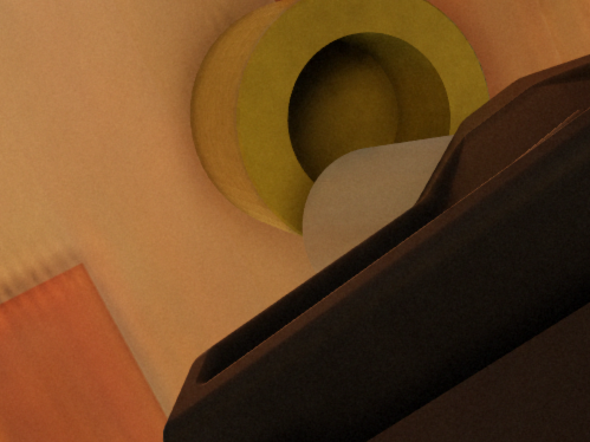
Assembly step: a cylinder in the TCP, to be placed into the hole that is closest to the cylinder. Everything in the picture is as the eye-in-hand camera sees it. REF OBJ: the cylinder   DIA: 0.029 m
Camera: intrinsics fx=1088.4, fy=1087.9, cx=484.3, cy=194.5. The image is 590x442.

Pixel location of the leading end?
(376,226)
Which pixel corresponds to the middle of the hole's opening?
(371,119)
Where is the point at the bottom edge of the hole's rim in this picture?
(356,204)
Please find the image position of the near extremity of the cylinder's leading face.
(302,214)
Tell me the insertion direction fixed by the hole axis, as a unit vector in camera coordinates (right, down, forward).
[-0.45, -0.08, 0.89]
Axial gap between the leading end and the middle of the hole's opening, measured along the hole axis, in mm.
4 mm
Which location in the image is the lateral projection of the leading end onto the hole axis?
(380,119)
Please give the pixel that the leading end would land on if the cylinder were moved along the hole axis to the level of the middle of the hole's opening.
(368,223)
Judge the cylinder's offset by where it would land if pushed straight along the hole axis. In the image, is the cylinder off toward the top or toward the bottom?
Bottom
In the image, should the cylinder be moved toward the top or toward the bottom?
Top
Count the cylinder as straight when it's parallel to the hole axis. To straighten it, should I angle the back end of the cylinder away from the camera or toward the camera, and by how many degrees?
Toward the camera, 3 degrees
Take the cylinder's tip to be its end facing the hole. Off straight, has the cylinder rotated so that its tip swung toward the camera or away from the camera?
Toward the camera
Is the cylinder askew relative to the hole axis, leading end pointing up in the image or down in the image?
down
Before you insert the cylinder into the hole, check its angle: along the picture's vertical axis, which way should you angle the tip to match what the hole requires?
Up
